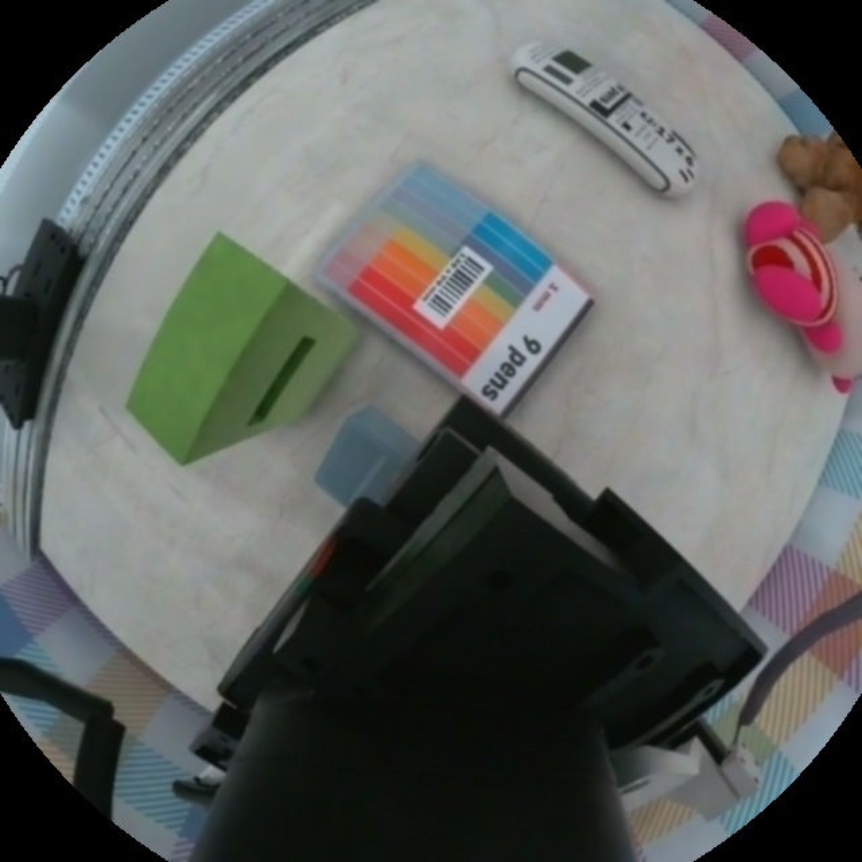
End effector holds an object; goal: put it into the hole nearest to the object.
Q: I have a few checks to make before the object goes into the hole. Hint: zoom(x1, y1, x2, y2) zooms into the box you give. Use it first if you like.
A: zoom(220, 280, 450, 510)
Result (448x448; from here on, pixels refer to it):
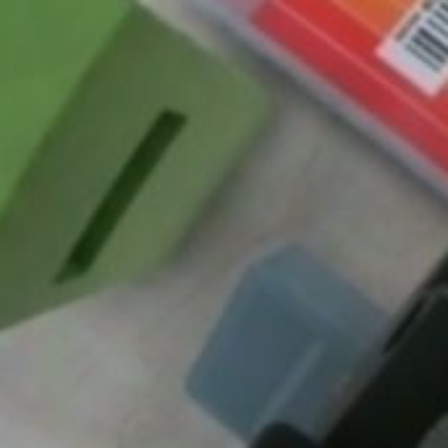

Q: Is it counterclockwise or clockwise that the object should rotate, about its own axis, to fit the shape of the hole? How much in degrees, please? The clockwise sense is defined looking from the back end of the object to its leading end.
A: clockwise, 23 deg

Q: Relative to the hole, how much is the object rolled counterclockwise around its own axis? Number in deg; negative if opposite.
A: 23

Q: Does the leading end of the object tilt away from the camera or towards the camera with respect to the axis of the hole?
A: away

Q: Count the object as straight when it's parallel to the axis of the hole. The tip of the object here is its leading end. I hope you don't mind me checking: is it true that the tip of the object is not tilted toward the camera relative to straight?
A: Yes
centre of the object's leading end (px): (228, 313)
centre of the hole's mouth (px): (119, 198)
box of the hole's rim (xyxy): [50, 108, 190, 286]
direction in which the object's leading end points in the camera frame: [-0.79, -0.62, -0.01]
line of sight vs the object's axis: 80 deg
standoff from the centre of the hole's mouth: 31.5 mm
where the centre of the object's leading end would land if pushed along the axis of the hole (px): (104, 216)
